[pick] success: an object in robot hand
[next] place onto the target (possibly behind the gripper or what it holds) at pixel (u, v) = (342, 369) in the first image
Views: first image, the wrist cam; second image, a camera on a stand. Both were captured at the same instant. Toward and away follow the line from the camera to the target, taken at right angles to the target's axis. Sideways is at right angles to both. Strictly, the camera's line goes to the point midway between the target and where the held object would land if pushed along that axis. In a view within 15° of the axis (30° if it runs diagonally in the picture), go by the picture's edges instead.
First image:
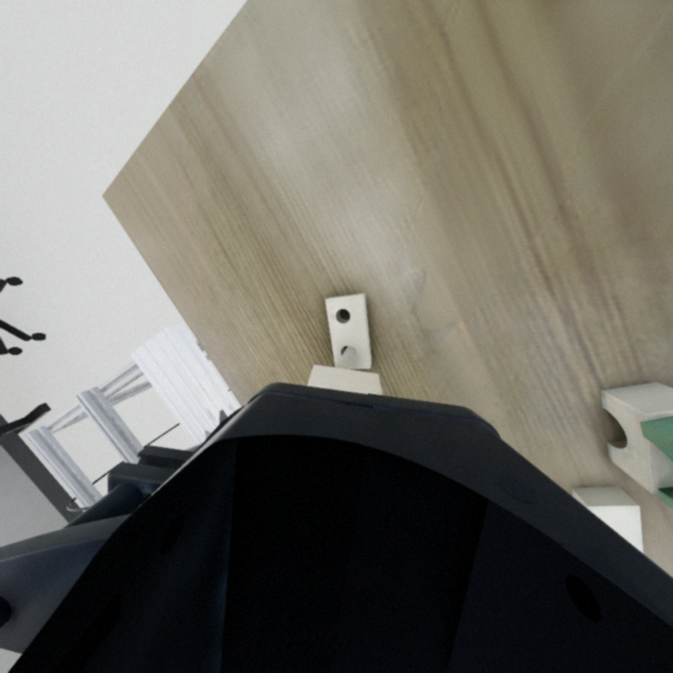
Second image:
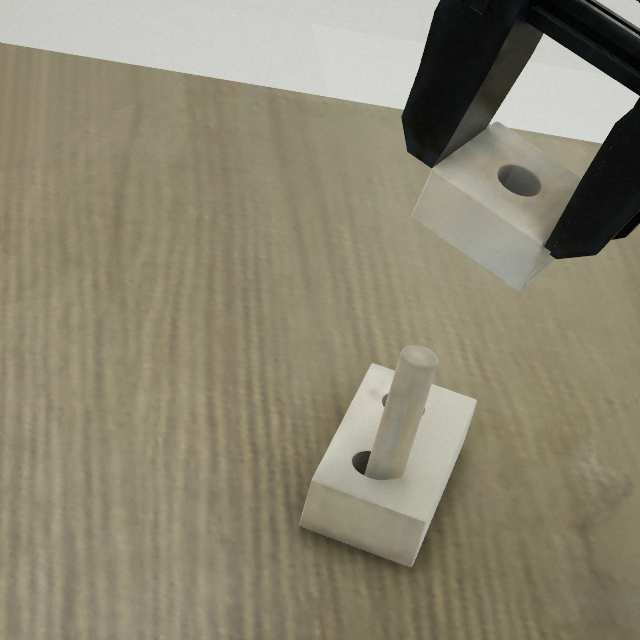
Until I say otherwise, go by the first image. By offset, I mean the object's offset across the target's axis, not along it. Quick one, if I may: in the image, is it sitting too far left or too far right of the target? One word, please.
right
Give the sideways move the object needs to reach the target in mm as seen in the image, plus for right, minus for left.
-5.1 mm
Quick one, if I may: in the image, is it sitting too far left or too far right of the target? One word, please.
right
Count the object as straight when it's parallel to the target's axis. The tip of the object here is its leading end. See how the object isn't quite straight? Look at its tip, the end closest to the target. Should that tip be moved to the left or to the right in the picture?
Right
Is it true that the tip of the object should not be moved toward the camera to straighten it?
Yes
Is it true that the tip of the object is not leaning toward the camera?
No
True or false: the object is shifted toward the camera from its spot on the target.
True
